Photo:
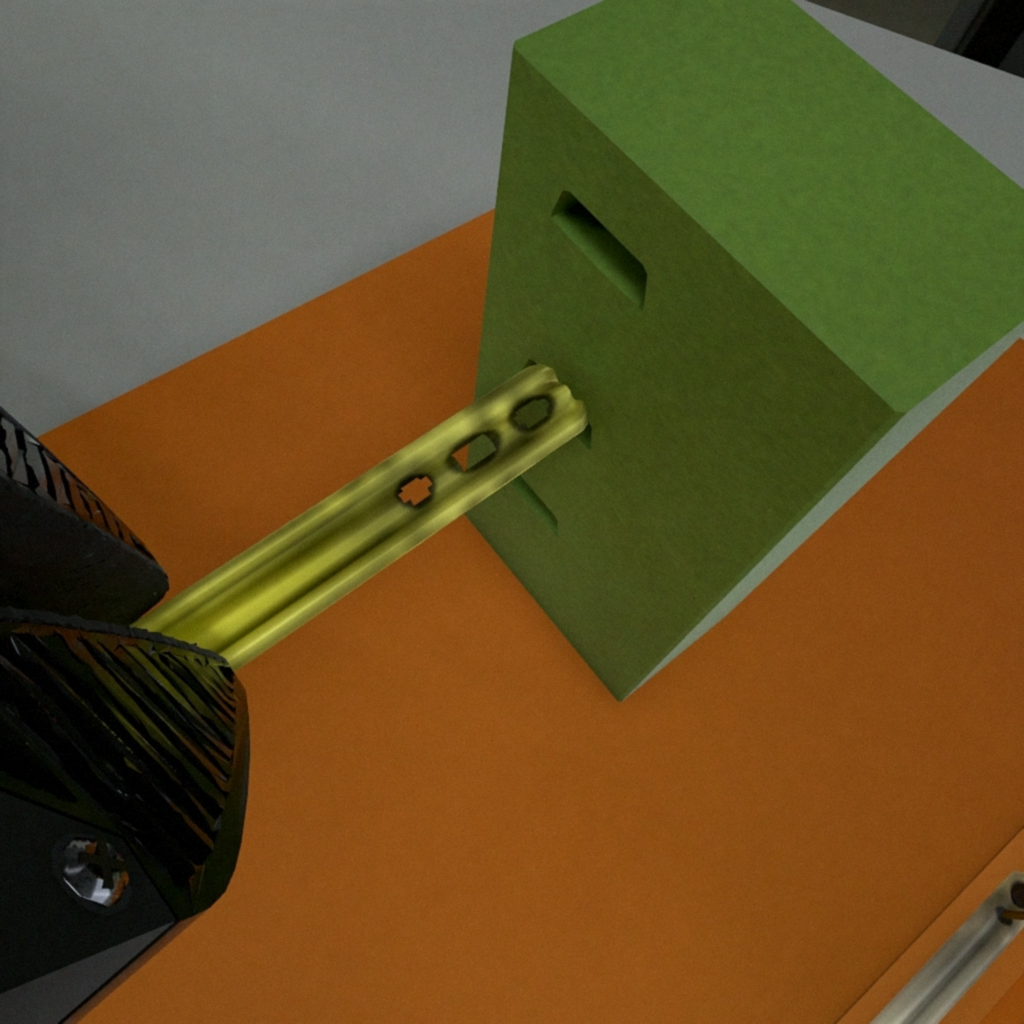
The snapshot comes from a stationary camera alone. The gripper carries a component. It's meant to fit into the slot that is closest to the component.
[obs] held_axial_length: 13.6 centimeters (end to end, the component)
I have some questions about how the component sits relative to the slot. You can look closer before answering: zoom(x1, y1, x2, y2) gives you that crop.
zoom(310, 250, 770, 710)
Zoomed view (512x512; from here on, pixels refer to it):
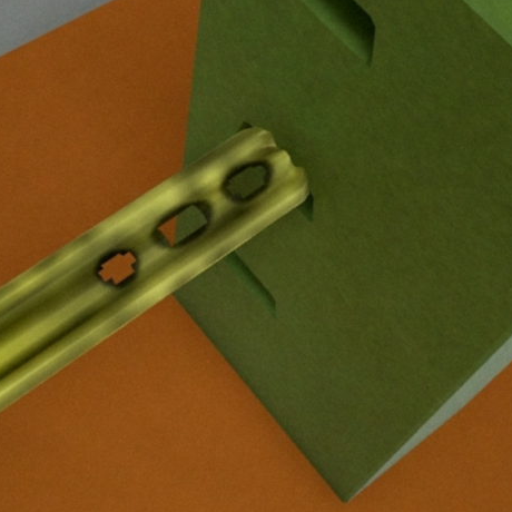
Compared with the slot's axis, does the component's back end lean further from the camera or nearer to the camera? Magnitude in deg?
2 deg further
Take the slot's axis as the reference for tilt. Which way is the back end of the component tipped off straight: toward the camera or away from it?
The back end is tipped away from the camera.
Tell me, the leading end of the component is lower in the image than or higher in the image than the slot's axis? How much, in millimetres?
1 mm higher
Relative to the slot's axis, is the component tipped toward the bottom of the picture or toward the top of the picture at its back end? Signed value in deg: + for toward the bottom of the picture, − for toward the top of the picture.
1
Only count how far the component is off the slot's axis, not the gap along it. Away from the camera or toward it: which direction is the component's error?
Toward the camera.
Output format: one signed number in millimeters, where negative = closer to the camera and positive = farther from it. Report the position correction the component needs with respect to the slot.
11
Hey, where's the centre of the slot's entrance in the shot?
(275, 168)
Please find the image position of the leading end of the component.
(286, 153)
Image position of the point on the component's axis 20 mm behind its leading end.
(170, 231)
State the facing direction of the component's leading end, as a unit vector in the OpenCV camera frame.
[0.78, -0.55, 0.30]
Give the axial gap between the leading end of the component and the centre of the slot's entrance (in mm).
3
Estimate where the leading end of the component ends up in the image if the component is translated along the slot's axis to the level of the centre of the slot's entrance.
(300, 144)
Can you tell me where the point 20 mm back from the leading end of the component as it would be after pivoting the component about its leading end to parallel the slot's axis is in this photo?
(169, 228)
